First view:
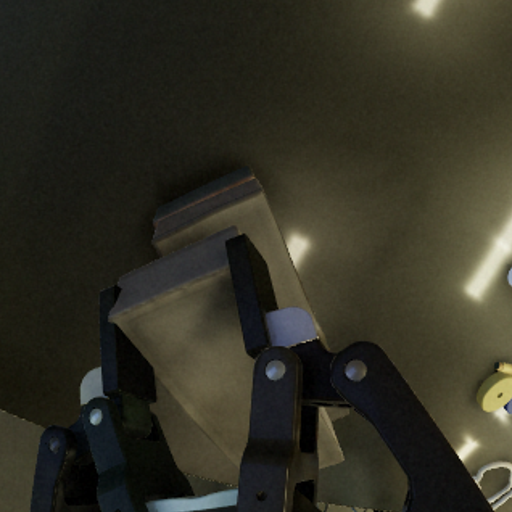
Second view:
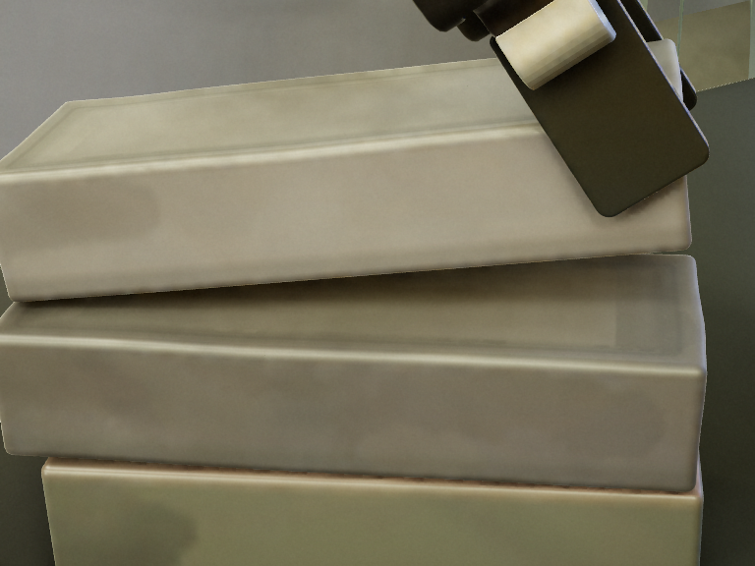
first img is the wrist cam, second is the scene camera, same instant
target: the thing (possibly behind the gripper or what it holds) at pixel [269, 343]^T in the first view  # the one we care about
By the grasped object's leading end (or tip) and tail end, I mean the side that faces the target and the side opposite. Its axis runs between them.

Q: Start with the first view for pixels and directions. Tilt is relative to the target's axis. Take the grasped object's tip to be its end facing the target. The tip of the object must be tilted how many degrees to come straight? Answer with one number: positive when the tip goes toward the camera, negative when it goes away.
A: -7°
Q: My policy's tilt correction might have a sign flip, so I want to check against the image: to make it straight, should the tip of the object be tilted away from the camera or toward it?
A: The tip should be tilted away from the camera.
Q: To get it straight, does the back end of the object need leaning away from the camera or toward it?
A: Toward the camera
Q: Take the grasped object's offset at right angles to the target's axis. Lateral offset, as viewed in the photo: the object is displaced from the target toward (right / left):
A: Left
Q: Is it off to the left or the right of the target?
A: left
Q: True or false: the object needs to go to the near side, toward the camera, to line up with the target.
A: True
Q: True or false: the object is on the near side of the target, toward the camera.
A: False
